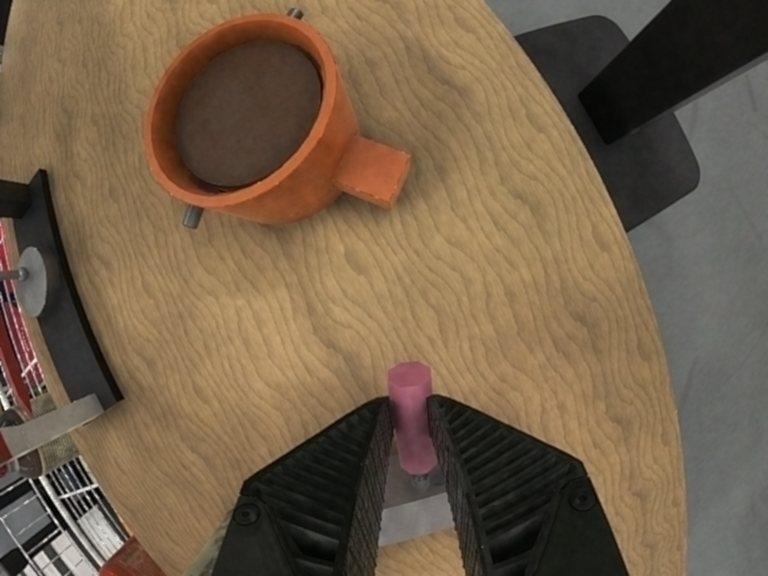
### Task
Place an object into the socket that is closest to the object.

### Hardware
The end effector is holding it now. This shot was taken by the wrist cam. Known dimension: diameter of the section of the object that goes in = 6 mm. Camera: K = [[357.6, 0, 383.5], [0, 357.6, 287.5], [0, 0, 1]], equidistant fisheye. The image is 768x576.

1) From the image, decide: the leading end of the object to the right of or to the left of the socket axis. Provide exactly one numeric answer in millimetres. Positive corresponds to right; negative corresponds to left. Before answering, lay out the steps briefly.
Leading end at x=421, y=489, socket at x=437, y=477
Gap along the axis ≈ 1.1 mm
Pushed straight in, it lands at x=421, y=491
Its miss has a component of 16.2 px left
Scale that way ≈ 2.65 px/mm
Offset = 16.2 / 2.65 = 6.1 mm
Answer: -6.1
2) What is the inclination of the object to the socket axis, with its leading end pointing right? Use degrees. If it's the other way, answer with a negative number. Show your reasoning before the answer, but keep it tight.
Leading end at x=421, y=489
50 mm back along its center line: x=410, y=390
If it were straight, that would be at x=413, y=400
The difference has a component of 2.7 px left
At about 3.59 px/mm, that's 2.7 / 3.59 = 0.8 mm
Its back end leans asin(0.8 / 50) = 1° that way, so its leading end points right
Answer: 1
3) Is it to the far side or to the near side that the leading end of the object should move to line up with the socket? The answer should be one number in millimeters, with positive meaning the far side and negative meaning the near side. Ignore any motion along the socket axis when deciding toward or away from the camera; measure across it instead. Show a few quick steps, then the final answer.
Leading end at x=421, y=489, socket at x=437, y=477
Gap along the axis ≈ 1.1 mm
Pushed straight in, it lands at x=421, y=491
Its miss has a component of 12.8 px to the near side
Scale that way ≈ 2.18 px/mm
Offset = 12.8 / 2.18 = 5.9 mm
Answer: 5.9
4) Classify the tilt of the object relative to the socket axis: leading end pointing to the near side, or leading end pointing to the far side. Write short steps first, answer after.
Leading end at x=421, y=489
50 mm back along its center line: x=410, y=390
If it were straight, that would be at x=413, y=400
The difference has a component of 11.3 px to the far side
At about 2.53 px/mm, that's 11.3 / 2.53 = 4.5 mm
Its back end leans asin(4.5 / 50) = 5° that way, so its leading end points to the near side
Answer: Near side
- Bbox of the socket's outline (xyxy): [426, 468, 447, 486]
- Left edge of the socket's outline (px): x=426, y=477
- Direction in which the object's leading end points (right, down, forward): [0.13, 0.91, 0.38]
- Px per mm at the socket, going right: 2.6
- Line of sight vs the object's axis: 35 degrees
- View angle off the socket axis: 31 degrees
